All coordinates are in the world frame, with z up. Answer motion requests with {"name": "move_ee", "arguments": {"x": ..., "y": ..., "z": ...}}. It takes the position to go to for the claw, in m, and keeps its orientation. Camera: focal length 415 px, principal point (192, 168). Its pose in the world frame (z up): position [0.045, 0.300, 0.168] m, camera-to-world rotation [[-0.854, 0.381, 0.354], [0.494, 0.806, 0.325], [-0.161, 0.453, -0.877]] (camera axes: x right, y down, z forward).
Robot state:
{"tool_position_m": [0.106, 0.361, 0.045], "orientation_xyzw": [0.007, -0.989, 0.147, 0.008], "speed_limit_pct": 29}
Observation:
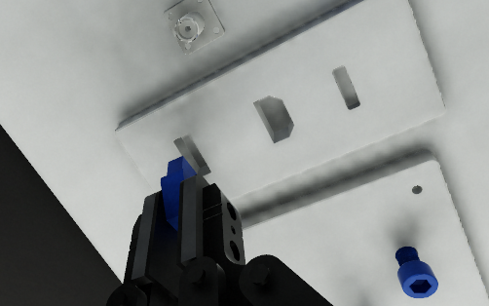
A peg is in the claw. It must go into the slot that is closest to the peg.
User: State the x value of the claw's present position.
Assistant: 0.106 m
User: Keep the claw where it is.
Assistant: {"name": "move_ee", "arguments": {"x": 0.106, "y": 0.361, "z": 0.045}}
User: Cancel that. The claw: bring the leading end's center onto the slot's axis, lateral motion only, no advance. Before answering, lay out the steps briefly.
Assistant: Now at [0.106, 0.361, 0.045]
Move by [-0.002, -0.002, 0.000]
x: 0.106 - 0.002 = 0.104
y: 0.361 - 0.002 = 0.359
z: 0.045 + 0.000 = 0.045
Answer: {"name": "move_ee", "arguments": {"x": 0.104, "y": 0.359, "z": 0.045}}
